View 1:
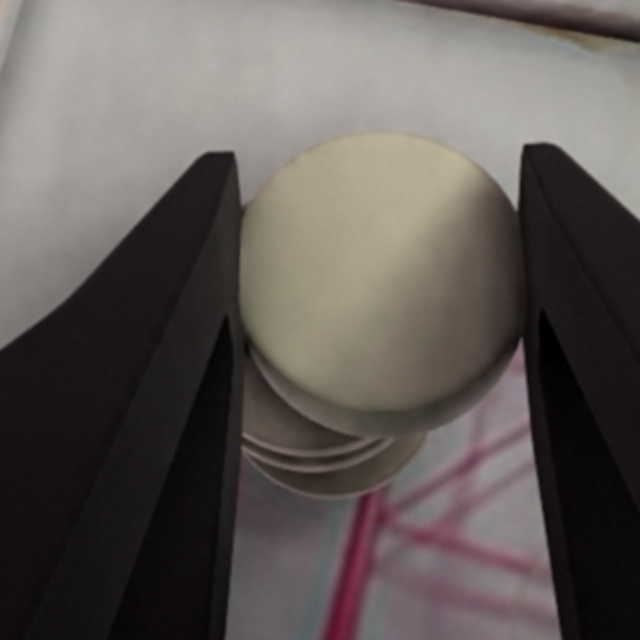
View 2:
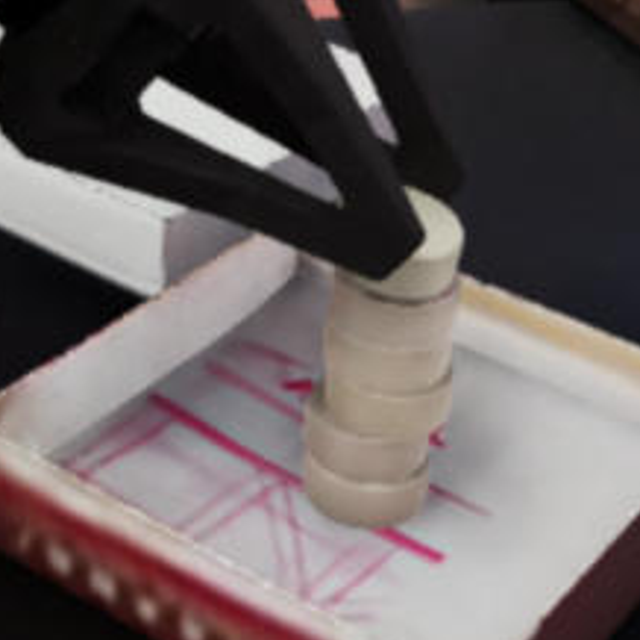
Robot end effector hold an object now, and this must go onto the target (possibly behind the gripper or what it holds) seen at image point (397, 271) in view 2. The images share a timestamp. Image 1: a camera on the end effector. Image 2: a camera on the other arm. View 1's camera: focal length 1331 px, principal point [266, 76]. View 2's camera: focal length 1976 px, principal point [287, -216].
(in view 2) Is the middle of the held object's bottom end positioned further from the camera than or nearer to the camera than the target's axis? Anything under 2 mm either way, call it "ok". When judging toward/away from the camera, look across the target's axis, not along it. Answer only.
Nearer
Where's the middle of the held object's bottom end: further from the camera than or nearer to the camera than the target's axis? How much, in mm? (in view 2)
Nearer, 7 mm
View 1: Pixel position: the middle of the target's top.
[308, 312]
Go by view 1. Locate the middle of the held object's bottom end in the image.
[381, 300]
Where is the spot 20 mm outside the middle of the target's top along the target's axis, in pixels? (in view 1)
[295, 273]
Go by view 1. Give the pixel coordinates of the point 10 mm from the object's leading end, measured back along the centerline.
[380, 262]
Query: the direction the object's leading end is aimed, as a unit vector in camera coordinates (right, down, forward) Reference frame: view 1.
[0.08, 0.48, 0.87]
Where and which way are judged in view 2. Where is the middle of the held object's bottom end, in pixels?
[388, 261]
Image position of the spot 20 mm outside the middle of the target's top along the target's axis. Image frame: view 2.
[406, 183]
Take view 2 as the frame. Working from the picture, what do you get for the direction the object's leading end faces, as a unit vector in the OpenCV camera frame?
[-0.23, 0.91, 0.33]
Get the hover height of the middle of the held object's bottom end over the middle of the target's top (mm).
6 mm
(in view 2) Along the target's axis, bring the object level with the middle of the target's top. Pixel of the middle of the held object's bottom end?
[385, 287]
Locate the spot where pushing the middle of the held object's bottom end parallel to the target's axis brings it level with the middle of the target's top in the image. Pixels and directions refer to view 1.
[381, 311]
